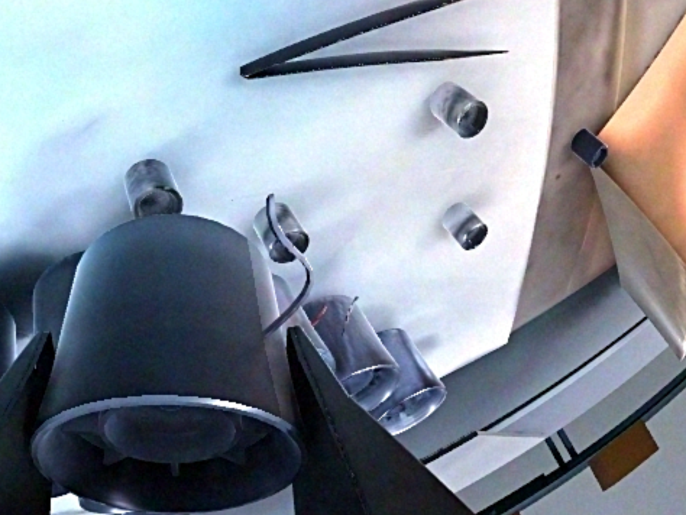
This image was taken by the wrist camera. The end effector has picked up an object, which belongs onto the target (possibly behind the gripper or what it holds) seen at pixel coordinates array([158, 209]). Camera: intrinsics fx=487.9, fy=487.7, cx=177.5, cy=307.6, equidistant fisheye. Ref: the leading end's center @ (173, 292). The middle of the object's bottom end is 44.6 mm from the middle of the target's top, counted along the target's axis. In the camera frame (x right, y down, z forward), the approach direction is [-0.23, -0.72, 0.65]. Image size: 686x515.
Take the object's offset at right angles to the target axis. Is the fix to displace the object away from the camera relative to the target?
Yes

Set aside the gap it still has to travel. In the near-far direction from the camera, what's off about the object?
It's too near the camera.

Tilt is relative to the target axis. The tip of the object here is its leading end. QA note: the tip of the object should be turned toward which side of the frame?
Left

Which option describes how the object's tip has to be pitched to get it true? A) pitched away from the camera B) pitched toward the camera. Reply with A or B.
B

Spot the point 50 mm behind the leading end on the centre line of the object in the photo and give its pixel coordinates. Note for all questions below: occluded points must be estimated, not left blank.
(169, 470)

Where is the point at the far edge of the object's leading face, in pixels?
(192, 351)

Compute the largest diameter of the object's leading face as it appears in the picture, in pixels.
197 px

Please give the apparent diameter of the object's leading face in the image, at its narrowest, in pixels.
139 px

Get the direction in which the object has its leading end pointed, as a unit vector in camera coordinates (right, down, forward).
[0.01, -0.74, 0.67]

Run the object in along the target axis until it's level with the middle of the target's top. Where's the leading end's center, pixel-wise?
(143, 198)
